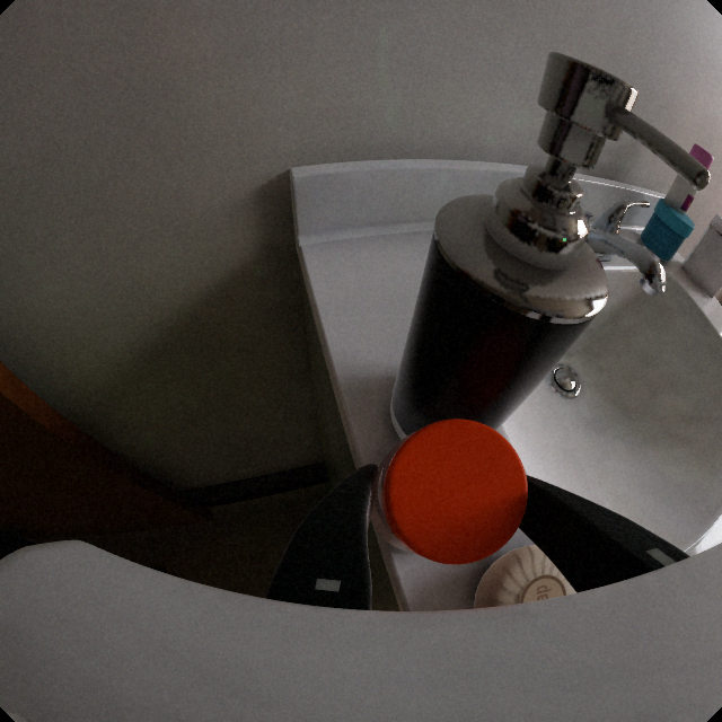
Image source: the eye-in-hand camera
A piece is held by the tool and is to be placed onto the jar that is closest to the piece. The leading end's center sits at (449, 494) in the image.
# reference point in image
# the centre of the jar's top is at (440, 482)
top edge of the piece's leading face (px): (444, 430)
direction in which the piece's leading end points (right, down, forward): [-0.01, 0.46, 0.89]
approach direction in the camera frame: [-0.05, 0.56, 0.83]
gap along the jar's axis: 0.37 cm
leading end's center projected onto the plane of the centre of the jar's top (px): (446, 496)

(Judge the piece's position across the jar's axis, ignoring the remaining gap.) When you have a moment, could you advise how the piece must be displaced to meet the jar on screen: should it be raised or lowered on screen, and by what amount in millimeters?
Raised, 6.1 mm

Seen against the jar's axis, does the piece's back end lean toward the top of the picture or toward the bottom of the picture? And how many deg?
down, 7°

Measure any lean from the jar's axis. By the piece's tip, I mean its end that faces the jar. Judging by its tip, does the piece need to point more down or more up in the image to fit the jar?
down
